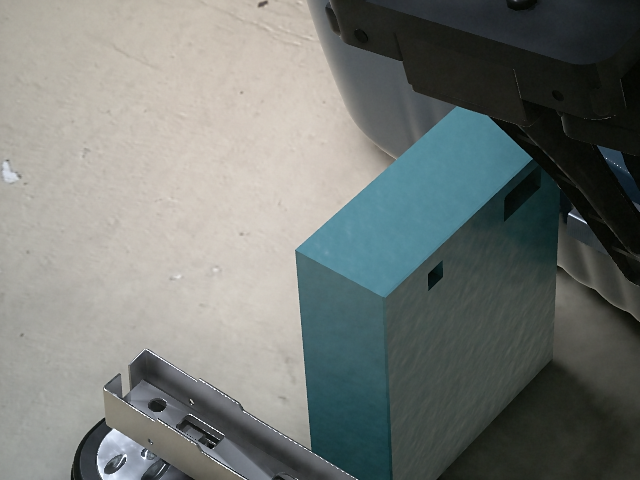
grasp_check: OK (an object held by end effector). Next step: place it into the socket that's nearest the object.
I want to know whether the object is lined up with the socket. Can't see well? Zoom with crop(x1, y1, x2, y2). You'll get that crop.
crop(470, 100, 630, 260)
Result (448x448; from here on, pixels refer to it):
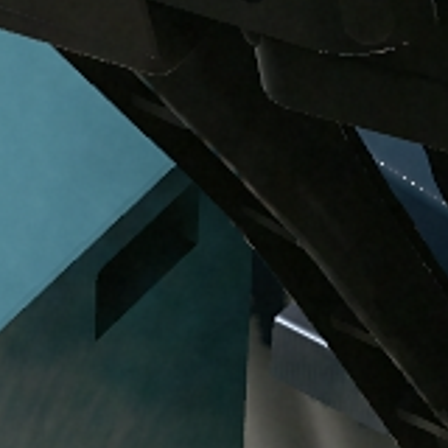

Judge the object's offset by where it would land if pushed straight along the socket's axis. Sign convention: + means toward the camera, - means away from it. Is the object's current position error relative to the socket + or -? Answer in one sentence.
The error is -.
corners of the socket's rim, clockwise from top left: (96, 273), (200, 174), (197, 243), (95, 342)

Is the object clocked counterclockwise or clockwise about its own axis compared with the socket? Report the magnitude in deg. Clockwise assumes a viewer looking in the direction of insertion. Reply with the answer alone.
clockwise, 1°

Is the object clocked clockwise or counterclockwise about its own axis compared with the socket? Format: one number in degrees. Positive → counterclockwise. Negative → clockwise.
-1
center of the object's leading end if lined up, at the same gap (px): (262, 314)

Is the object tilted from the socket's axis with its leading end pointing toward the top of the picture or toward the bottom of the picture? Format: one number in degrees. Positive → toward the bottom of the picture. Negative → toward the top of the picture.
-1

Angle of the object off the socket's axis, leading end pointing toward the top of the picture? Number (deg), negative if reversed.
+1
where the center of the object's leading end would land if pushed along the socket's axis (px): (203, 249)
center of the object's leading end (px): (317, 304)
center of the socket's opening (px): (147, 258)
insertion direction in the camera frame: [-0.78, -0.41, 0.48]
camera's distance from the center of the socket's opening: 45.8 cm
